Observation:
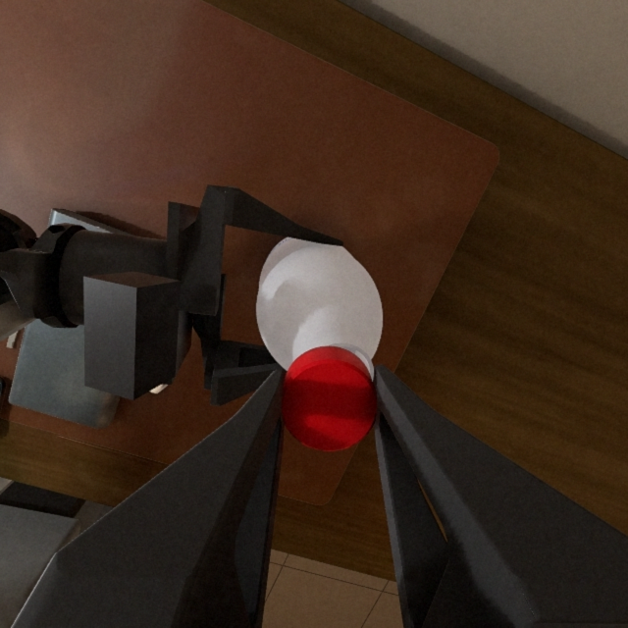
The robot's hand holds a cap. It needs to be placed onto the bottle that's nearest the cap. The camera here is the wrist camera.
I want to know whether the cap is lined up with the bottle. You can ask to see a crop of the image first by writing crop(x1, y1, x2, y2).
crop(230, 320, 420, 510)
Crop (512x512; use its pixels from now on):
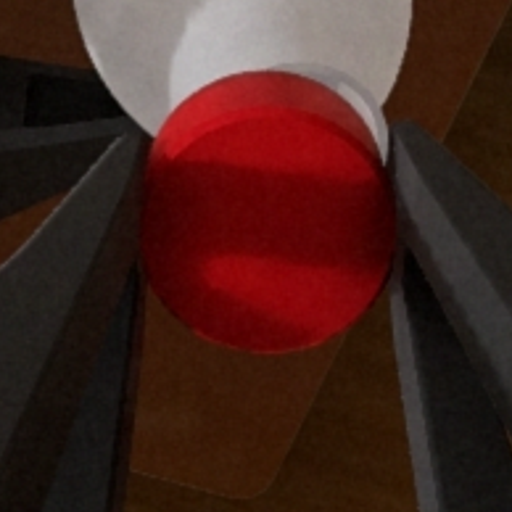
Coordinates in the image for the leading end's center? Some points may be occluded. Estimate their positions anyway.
(264, 183)
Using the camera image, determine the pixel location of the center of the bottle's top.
(296, 149)
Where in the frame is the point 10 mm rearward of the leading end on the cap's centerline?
(266, 216)
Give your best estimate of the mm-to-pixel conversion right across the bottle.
7.6
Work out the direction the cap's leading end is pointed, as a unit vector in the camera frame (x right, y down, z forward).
[0.01, -0.18, 0.98]
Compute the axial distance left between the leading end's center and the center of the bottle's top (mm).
2.2
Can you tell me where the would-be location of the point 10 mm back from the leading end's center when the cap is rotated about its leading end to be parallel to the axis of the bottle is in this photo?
(273, 221)
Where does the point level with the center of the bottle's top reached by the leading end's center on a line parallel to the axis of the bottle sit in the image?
(262, 176)
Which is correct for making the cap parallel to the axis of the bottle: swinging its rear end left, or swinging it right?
Right
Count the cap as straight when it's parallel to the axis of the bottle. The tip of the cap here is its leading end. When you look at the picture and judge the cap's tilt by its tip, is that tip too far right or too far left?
The tip is too far right.
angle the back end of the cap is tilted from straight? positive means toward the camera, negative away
+5°
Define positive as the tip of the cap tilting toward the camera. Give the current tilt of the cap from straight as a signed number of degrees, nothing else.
-5
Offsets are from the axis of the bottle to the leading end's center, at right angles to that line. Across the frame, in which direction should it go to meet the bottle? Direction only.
right
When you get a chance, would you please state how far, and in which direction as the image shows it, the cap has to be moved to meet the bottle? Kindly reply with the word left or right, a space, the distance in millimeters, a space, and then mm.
right 5.3 mm
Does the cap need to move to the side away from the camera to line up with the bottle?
No
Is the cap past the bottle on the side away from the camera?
Yes
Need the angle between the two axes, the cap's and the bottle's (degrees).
6
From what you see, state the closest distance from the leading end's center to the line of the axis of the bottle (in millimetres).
5.8
